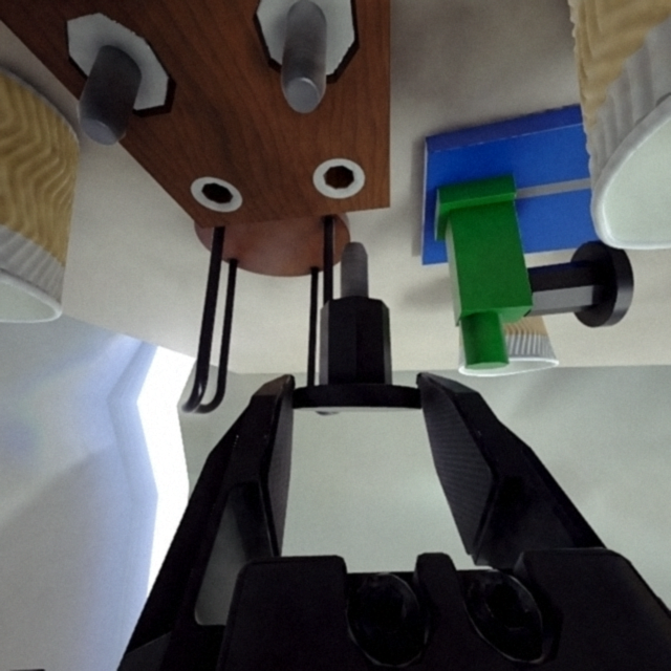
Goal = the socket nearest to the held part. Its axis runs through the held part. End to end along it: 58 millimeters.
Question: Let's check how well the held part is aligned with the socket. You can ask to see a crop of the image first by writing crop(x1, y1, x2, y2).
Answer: crop(220, 130, 470, 380)
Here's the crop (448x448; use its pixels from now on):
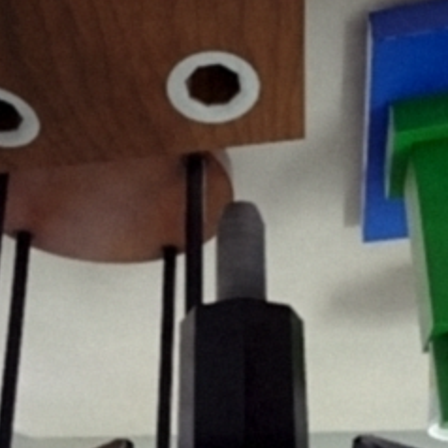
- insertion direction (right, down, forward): [0.00, -0.96, 0.28]
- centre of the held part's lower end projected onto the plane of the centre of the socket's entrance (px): (238, 87)
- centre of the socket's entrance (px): (213, 89)
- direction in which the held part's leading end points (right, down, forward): [0.01, -0.96, 0.27]
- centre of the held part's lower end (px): (240, 209)

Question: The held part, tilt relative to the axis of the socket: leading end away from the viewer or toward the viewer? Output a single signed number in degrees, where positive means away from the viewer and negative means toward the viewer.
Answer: -1
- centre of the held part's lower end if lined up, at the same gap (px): (213, 210)

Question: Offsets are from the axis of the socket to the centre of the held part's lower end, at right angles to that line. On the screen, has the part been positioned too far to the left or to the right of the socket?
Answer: It has been positioned too far to the right.

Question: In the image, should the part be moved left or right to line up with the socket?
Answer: Left
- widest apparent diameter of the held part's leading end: 41 px
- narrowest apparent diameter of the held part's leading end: 22 px

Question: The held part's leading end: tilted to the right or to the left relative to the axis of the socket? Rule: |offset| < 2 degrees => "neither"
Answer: neither
